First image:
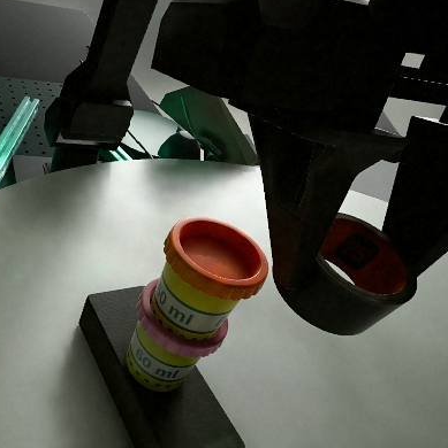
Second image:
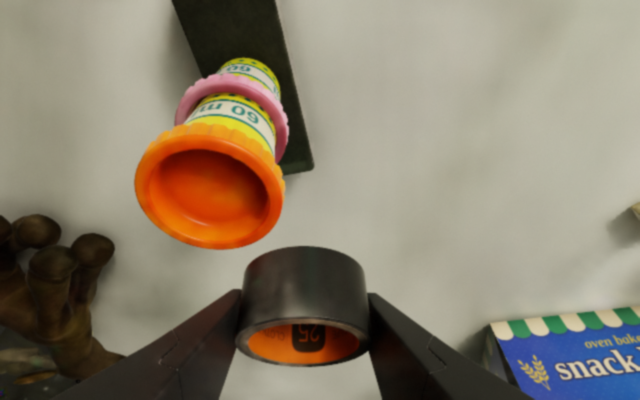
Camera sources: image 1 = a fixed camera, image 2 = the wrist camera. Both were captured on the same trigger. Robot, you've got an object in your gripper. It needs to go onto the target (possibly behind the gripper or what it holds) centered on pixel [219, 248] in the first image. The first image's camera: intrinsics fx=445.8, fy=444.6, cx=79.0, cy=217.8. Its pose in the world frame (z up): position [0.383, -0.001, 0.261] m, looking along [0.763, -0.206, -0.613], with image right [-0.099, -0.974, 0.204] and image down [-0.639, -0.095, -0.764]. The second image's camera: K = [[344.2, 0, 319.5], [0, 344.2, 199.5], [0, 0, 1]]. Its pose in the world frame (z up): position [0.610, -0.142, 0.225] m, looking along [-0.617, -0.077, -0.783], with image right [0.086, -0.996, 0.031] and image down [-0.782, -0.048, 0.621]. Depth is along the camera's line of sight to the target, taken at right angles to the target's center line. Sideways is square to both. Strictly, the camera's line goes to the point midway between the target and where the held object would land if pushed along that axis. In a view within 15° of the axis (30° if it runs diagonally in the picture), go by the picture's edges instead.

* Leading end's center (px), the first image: (321, 288)
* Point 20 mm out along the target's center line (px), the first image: (237, 216)
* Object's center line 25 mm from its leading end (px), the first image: (359, 254)
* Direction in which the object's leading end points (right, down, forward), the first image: [-0.20, 0.65, 0.73]
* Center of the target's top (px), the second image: (209, 201)
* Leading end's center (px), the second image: (304, 279)
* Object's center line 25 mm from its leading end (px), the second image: (302, 345)
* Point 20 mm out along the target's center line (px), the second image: (195, 243)
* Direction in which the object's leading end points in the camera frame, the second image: [0.00, -0.74, 0.68]
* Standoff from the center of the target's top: 8 mm
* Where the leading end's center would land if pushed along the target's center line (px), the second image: (304, 263)
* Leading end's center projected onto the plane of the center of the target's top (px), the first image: (311, 300)
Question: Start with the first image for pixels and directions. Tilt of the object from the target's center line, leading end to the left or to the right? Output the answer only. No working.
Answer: Left
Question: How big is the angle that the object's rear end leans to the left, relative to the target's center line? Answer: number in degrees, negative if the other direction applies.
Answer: -6
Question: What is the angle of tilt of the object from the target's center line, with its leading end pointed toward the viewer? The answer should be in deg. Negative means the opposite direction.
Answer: -7
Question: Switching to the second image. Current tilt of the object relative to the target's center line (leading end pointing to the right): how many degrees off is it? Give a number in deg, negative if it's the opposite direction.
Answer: 0
